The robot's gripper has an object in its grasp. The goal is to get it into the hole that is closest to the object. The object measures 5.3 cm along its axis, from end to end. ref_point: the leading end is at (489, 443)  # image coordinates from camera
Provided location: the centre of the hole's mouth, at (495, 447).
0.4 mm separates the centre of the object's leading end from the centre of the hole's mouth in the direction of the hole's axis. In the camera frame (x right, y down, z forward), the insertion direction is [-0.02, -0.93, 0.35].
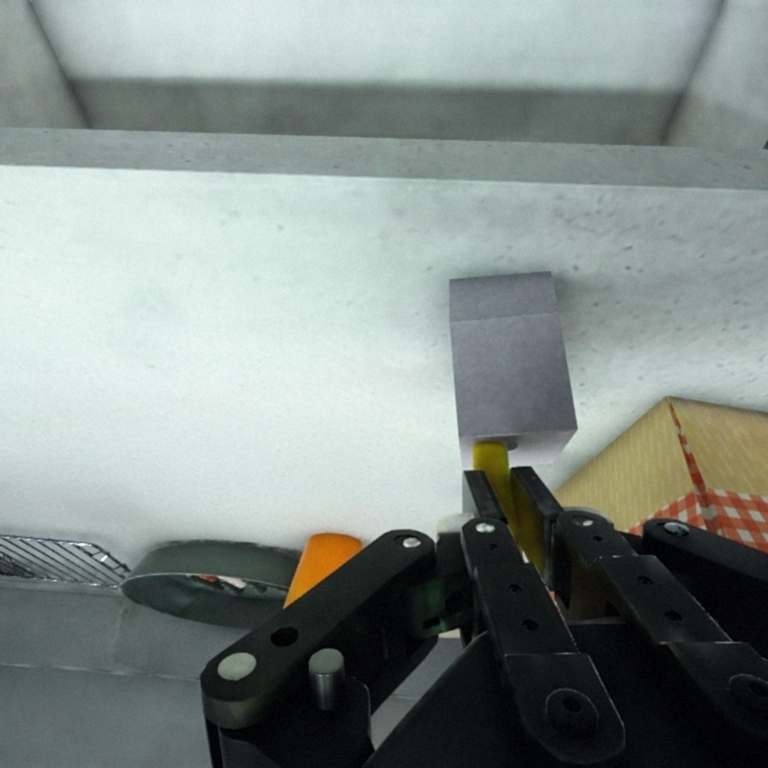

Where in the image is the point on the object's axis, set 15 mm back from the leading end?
(493, 484)
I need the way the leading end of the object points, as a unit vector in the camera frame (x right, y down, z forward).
[0.01, -0.88, 0.48]
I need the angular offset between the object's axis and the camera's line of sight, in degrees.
69 degrees
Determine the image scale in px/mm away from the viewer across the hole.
0.6
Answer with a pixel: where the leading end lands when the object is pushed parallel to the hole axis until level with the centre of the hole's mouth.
(488, 442)
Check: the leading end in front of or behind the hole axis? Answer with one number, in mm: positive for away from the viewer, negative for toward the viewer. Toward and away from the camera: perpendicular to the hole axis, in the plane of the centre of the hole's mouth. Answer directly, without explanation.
-8.2
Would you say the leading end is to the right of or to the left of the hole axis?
left
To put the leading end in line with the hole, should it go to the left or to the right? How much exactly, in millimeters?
right, 2.1 mm
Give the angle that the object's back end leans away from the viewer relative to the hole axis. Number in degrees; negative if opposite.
-8
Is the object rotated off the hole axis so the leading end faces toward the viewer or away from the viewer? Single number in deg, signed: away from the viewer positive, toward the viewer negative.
8
